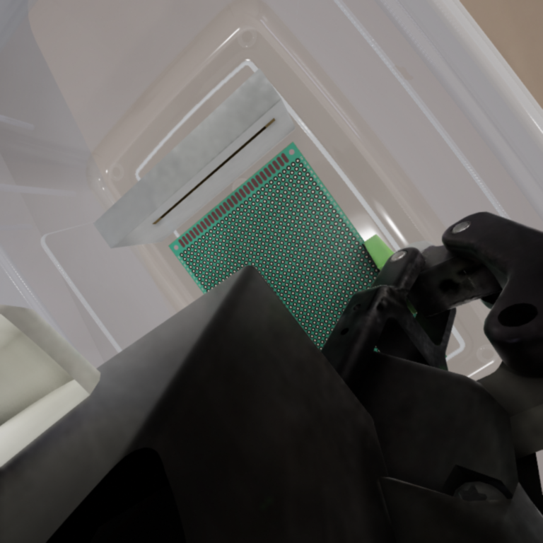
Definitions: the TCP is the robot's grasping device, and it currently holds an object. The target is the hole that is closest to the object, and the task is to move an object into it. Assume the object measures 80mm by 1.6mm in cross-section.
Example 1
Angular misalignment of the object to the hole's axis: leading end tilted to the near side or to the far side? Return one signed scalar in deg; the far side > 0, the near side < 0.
-2
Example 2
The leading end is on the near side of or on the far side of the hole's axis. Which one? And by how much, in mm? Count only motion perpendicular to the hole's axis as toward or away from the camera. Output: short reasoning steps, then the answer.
Leading end at (226, 197), hole at (210, 175)
Gap along the axis ≈ 24.3 mm
Pushed straight in, it lands at (197, 156)
Its miss has a component of 22.8 px to the near side
Scale that way ≈ 0.72 px/mm
Offset = 22.8 / 0.72 = 31.7 mm
Answer: 31.7 mm to the near side
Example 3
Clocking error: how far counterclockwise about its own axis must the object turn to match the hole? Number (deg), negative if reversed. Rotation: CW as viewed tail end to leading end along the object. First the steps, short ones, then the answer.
Across its leading end, its midline runs from (168, 245) to (292, 141)
Matched to the hole, that would run from (168, 245) to (293, 142)
So it's rolled about 1° counterclockwise
Answer: -1
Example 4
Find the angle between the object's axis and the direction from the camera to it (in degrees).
77
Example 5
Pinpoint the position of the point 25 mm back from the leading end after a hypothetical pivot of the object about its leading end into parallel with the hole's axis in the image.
(256, 239)
